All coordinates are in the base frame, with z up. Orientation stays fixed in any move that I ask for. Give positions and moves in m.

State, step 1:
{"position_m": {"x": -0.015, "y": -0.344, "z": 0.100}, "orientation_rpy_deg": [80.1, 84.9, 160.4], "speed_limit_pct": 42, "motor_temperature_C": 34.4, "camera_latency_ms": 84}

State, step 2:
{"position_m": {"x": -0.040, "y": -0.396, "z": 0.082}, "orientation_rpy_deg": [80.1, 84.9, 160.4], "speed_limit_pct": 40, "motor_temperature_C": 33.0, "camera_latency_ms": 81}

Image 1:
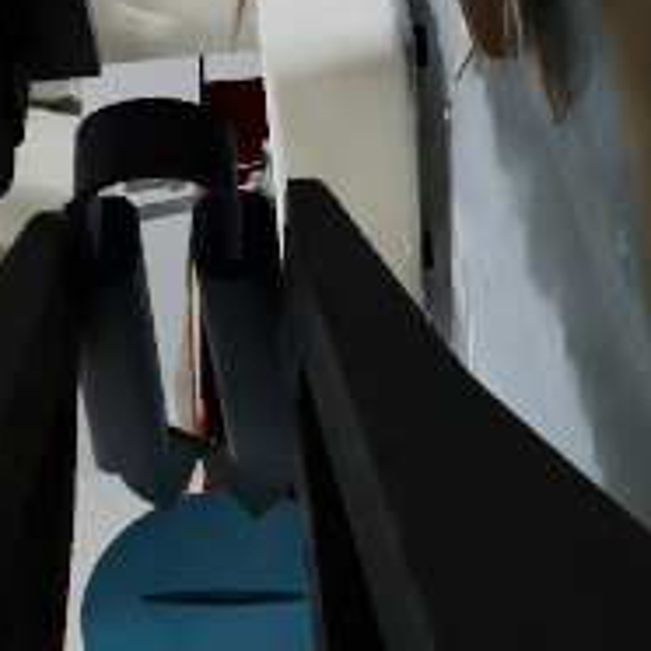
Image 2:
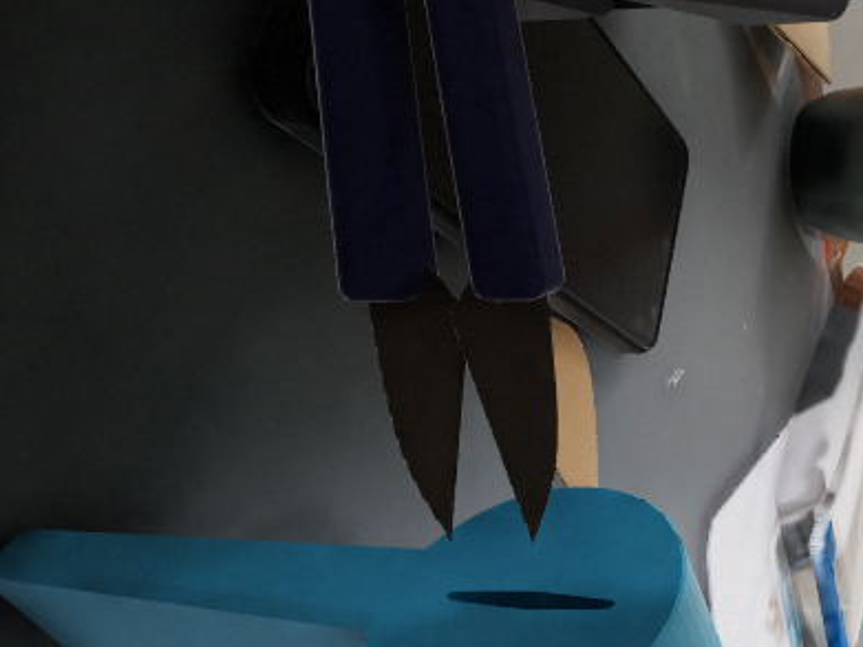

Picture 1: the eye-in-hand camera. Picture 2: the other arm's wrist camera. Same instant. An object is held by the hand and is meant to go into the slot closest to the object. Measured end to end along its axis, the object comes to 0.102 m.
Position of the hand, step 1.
{"x": -0.015, "y": -0.344, "z": 0.100}
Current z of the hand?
0.082 m
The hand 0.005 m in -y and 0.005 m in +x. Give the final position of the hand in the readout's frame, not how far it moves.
{"x": -0.035, "y": -0.401, "z": 0.082}
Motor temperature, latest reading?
33.0 C
